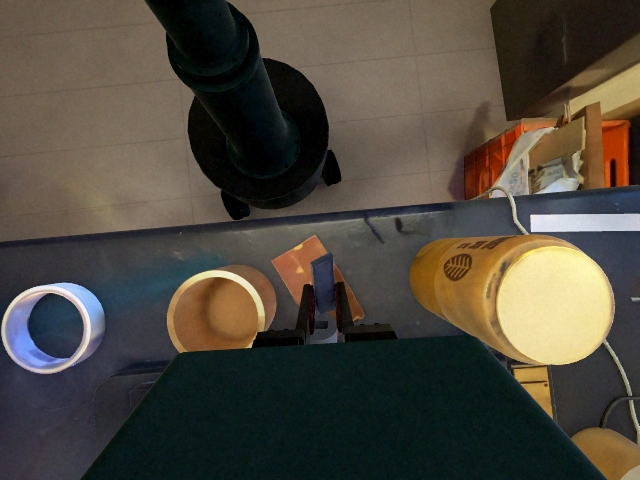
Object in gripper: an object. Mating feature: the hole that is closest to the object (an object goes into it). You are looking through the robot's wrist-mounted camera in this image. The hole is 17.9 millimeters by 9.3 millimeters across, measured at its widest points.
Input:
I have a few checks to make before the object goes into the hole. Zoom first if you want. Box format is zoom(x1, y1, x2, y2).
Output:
zoom(280, 240, 390, 350)
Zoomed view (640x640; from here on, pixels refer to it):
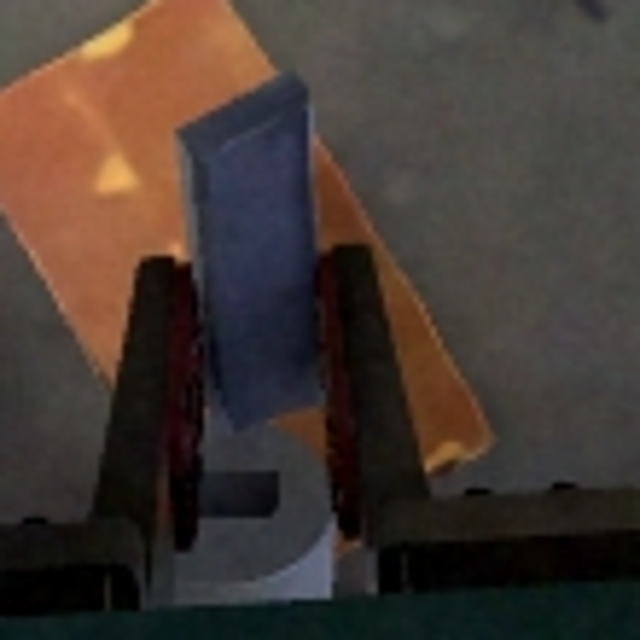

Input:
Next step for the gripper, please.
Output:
Swing the object's rear end 4.6° right, pivoting on its leading end. Twist it 19.3° clockwise, as seen from its rear end. Move the object 7.0 mm left and 4.7 mm away from the camera. Then push it straight in.

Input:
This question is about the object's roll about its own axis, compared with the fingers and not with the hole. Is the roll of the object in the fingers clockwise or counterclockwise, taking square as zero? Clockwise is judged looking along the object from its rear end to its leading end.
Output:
counterclockwise

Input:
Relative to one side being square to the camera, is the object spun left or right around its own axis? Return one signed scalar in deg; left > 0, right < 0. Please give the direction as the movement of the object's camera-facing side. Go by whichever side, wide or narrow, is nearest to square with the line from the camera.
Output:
-17.2

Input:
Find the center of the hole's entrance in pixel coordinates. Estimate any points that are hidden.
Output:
[220, 494]

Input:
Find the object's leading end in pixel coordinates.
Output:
[269, 408]

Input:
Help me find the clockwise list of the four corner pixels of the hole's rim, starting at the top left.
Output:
[163, 471], [278, 471], [280, 517], [161, 517]

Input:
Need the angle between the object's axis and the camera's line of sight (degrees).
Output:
47.5

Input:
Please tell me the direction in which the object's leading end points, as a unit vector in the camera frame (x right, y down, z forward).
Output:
[0.08, 0.89, 0.45]

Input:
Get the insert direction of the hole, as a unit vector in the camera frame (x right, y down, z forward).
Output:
[0.00, 0.90, 0.44]

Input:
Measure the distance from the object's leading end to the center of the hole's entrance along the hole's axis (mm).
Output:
21.4

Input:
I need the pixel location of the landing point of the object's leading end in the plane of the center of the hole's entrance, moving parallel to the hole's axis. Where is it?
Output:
[266, 518]

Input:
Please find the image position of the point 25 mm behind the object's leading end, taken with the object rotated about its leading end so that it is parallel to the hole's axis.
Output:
[271, 267]
